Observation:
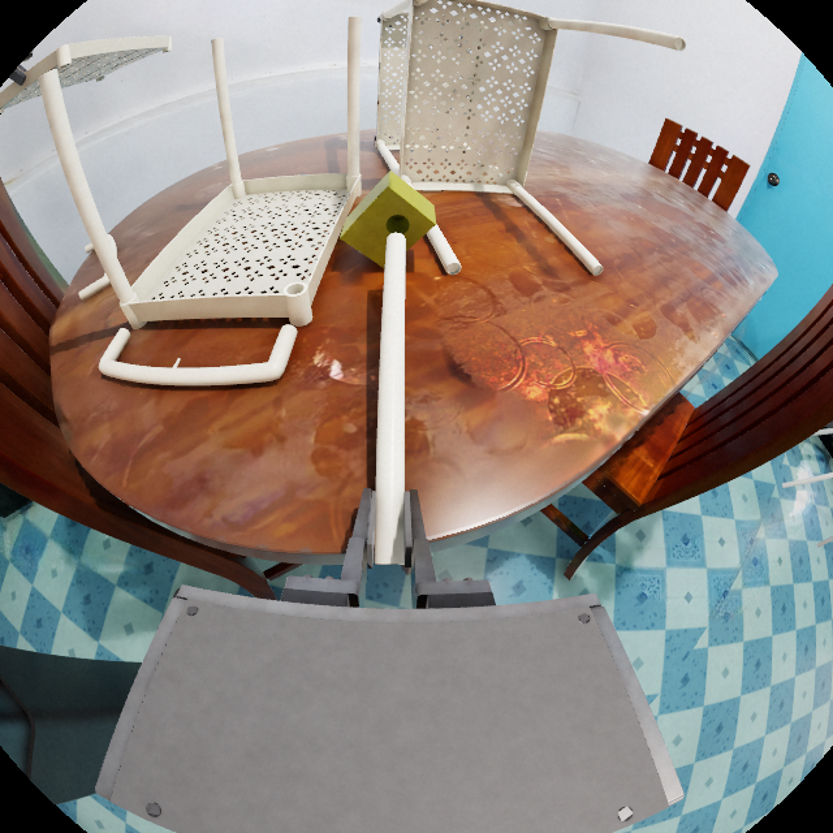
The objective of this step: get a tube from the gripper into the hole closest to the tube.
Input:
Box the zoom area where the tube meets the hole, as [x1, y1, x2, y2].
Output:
[330, 180, 470, 320]
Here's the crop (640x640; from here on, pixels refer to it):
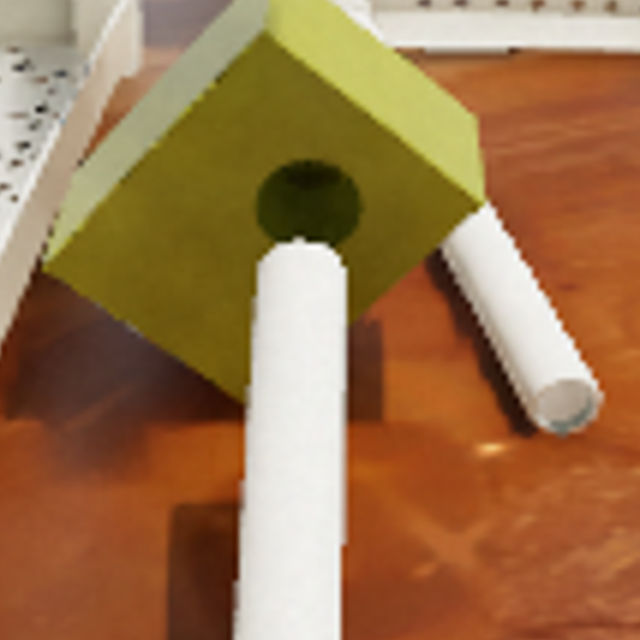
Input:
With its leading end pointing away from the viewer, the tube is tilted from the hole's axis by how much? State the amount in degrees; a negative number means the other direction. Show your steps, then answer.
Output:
If it were straight, the tube would be seen about 28° from end-on
It's seen about 38° from end-on
Its rear end leans 38 - 28 = 10° away from the viewer, so its leading end points toward the viewer
Final answer: -10
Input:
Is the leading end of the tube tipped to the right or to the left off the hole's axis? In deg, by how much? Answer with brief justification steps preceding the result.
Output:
Leading end at (301, 273)
50 mm back along its center line: (294, 460)
If it were straight, that would be at (290, 418)
The difference has a component of 6.0 px to the right
At about 6.25 px/mm, that's 6.0 / 6.25 = 1.0 mm
Its rear end leans asin(1.0 / 50) = 1° that way, so its leading end points to the left
Final answer: 1° left
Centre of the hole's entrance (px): (308, 207)
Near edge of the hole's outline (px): (312, 160)
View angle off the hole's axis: 26°
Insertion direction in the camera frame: [-0.01, -0.83, 0.56]
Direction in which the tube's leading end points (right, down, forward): [-0.01, -0.91, 0.40]
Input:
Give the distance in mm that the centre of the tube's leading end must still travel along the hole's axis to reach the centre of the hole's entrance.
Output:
Unclear from this far: about 17 to 52 mm. A closer look would settle it.
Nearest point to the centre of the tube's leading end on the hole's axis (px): (303, 274)
